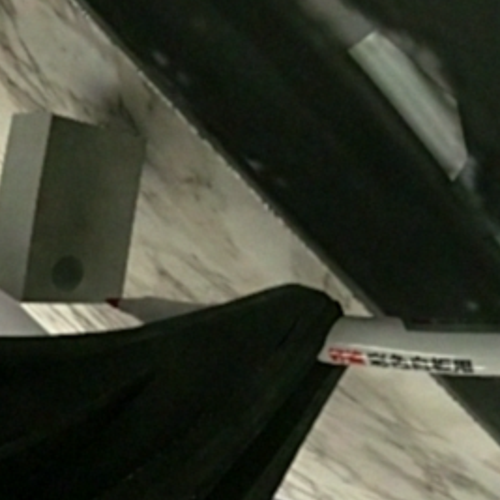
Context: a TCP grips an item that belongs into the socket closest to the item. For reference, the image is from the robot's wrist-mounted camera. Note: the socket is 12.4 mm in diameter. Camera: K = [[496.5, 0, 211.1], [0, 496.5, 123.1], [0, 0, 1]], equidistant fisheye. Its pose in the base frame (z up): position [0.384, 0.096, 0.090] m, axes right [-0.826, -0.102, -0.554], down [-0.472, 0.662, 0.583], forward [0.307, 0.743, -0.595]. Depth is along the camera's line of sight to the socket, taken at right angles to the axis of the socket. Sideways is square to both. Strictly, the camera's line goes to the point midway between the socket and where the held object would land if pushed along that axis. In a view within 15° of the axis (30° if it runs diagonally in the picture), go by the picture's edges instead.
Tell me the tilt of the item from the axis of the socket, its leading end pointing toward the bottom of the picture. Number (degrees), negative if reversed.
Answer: +9

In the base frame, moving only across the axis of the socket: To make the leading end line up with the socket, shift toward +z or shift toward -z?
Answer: -z

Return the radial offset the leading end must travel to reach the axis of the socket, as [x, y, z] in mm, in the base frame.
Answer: [0.9, -1.2, -2.4]

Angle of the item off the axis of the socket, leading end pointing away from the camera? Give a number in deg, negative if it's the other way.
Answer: -5

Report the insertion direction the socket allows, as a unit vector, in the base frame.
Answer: [0.82, 0.58, 0.00]
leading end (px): (106, 301)
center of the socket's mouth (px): (68, 273)
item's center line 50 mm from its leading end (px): (258, 328)
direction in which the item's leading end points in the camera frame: [-0.83, 0.08, 0.56]
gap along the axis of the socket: 2.29 cm
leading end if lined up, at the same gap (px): (108, 292)
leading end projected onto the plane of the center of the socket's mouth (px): (65, 281)
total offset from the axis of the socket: 0.28 cm
